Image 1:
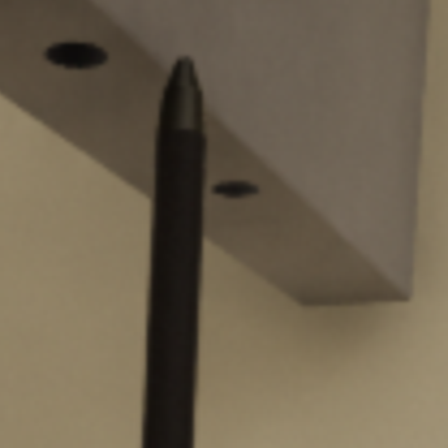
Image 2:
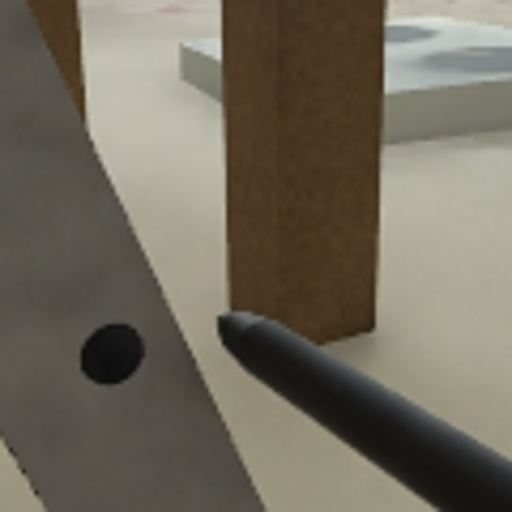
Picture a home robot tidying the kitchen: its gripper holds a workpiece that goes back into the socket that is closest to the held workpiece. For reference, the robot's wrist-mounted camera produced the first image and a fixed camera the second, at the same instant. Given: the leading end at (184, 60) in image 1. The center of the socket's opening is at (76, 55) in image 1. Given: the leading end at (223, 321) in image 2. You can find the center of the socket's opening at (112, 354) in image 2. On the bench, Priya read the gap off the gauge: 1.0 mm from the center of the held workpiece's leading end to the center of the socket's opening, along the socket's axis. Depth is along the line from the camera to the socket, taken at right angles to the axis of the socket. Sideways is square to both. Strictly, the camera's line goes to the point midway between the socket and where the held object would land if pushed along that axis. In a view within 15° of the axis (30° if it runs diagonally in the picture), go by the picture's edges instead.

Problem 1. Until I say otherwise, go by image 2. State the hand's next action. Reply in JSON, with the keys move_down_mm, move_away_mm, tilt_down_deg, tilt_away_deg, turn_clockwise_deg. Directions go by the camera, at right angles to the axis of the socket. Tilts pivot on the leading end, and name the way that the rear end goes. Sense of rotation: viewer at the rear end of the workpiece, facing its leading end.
{"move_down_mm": 8.6, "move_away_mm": -4.9, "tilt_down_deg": 3, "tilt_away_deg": 3, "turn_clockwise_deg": 0}
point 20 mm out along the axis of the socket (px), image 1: (66, 283)
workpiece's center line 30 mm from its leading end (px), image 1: (169, 402)
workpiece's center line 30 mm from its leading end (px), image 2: (455, 475)
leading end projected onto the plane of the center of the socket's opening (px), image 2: (218, 317)
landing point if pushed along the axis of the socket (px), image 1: (185, 49)
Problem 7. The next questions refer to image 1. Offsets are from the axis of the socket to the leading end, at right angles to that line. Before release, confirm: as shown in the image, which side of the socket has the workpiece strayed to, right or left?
Right
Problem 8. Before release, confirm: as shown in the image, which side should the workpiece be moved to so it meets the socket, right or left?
Left
